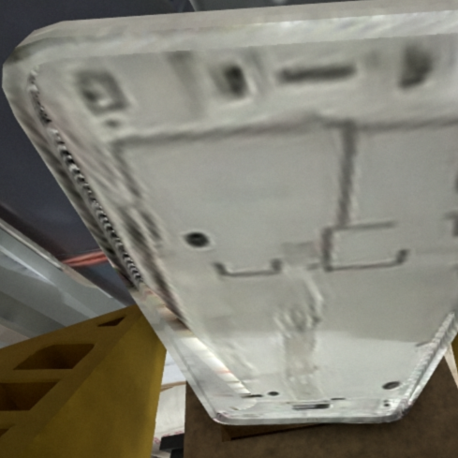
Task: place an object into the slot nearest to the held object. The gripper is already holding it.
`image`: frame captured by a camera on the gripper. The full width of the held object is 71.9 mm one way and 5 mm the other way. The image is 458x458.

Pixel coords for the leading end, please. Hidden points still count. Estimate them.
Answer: [307, 417]

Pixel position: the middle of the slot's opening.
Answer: [314, 418]

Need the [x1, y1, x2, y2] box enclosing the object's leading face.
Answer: [226, 409, 391, 425]

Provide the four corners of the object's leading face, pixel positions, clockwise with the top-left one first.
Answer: [227, 411], [389, 409], [391, 422], [226, 425]

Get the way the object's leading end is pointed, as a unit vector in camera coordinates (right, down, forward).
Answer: [0.06, 0.65, 0.76]

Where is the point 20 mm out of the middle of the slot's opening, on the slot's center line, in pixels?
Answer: [313, 401]

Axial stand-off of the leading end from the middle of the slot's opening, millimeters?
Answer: 1 mm

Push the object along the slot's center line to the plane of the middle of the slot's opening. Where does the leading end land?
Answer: [307, 418]

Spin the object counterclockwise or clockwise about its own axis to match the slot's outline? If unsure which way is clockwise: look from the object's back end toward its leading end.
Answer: Counterclockwise

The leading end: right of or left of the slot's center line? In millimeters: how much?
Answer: Left, 3 mm

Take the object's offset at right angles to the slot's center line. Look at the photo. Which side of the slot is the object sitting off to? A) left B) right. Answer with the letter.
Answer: A

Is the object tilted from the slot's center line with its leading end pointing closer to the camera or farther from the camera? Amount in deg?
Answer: Closer, 1°

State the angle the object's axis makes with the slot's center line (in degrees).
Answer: 1°
